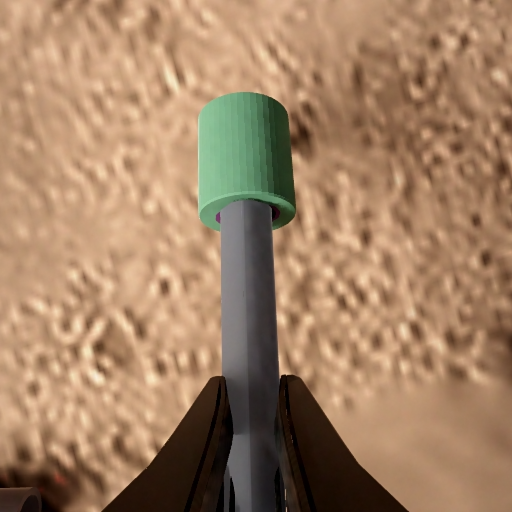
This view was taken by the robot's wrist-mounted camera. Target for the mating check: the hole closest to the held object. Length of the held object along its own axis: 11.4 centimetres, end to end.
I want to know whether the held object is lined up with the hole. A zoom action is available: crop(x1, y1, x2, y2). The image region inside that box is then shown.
crop(150, 180, 410, 440)
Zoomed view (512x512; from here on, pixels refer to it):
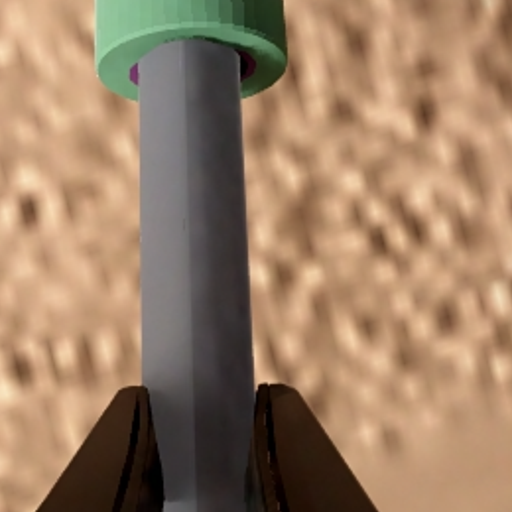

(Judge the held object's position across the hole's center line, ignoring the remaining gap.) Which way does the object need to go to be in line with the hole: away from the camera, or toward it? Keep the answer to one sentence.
It needs to go away from the camera.

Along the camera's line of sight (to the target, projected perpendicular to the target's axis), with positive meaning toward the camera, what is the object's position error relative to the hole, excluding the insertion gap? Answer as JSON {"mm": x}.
{"mm": 4.0}

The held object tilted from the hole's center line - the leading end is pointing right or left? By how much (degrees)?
right, 0.8 degrees

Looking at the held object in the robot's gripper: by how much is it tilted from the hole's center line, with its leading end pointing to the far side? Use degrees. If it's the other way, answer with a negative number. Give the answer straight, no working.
-0.7

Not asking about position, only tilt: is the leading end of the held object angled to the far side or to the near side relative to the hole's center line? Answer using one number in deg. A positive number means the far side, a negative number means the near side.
-0.7

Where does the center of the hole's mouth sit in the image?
[192, 71]

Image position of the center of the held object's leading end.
[188, 61]

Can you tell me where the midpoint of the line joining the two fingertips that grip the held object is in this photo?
[199, 436]

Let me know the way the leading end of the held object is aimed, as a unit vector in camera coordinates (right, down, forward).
[-0.03, -0.95, 0.32]

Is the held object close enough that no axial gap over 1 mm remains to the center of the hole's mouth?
yes

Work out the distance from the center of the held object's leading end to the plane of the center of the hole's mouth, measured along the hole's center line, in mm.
0.5 mm

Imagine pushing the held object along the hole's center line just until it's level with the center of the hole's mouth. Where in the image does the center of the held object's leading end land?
[188, 57]
